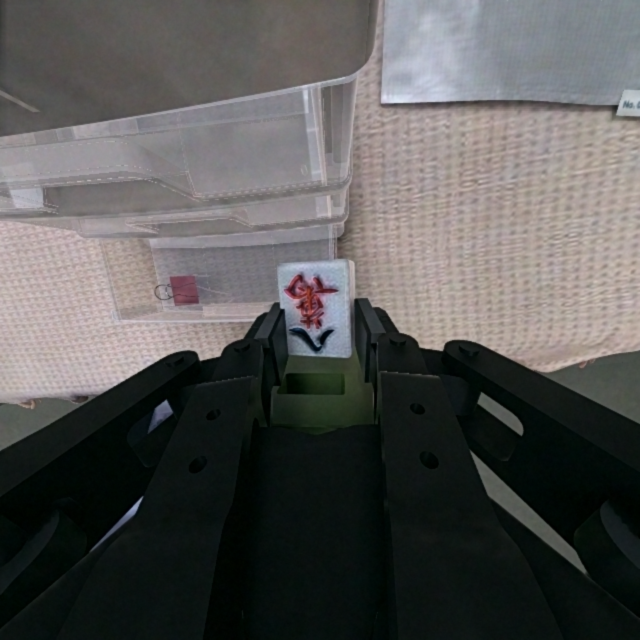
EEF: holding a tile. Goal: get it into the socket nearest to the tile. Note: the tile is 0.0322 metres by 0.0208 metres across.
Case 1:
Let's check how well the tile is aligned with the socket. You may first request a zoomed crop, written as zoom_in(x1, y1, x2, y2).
zoom_in(170, 210, 410, 450)
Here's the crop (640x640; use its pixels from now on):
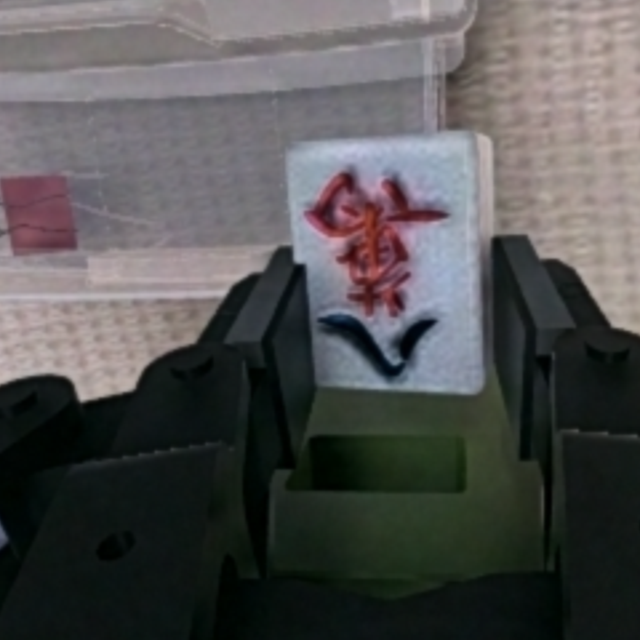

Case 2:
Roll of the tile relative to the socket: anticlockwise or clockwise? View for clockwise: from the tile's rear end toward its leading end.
Clockwise

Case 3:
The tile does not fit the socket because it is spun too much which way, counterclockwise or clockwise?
clockwise

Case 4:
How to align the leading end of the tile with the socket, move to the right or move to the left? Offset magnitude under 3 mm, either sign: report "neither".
Left

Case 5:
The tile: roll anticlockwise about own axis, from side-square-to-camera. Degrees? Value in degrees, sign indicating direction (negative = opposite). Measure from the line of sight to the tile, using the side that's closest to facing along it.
-17

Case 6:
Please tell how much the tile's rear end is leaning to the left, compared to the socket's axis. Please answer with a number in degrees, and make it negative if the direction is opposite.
1

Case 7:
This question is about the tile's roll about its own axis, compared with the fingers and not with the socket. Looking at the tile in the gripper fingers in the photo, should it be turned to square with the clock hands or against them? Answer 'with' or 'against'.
against

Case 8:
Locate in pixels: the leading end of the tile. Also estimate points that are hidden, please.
[404, 372]

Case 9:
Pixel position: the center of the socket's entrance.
[380, 461]

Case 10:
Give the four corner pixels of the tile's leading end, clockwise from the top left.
[302, 388], [345, 352], [497, 358], [482, 398]

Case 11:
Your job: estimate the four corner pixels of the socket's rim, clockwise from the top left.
[310, 435], [464, 435], [467, 493], [281, 491]

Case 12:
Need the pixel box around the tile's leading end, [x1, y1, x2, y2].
[302, 352, 497, 398]

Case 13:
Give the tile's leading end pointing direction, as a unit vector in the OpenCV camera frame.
[0.05, 0.98, 0.20]

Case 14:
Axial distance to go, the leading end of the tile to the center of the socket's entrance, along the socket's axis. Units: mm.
17.8 mm

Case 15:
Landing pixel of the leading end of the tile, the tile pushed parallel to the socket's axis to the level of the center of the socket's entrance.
[408, 459]
